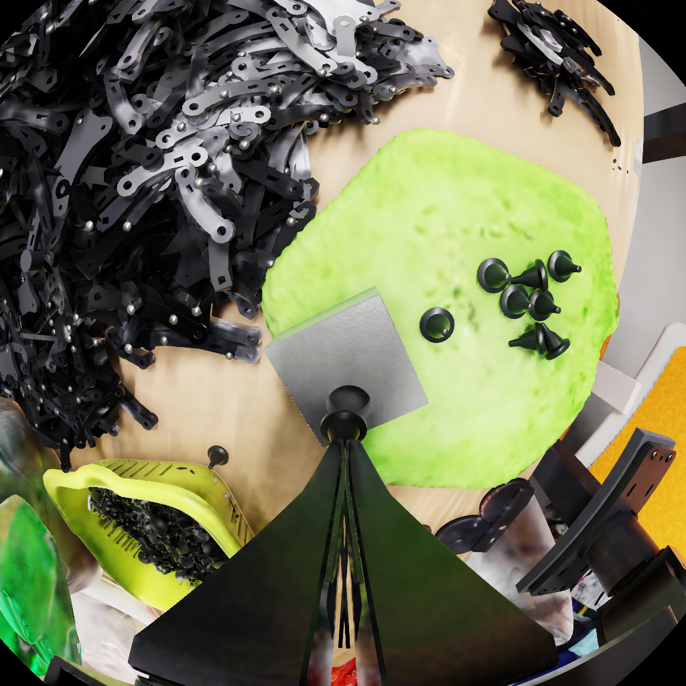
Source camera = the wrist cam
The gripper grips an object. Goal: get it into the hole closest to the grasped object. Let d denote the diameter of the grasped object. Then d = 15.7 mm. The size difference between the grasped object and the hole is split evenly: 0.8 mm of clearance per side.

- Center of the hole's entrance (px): [349, 405]
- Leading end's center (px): [343, 425]
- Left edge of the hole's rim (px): [326, 404]
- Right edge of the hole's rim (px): [371, 406]
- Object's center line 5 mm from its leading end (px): [343, 434]
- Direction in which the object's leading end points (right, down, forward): [0.03, -0.43, 0.90]
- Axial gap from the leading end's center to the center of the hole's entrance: 15 mm
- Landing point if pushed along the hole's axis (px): [345, 405]

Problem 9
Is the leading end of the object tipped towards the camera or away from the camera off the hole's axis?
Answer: Towards

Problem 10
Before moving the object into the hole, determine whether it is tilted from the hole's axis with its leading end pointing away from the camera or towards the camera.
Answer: Towards
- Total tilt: 9°
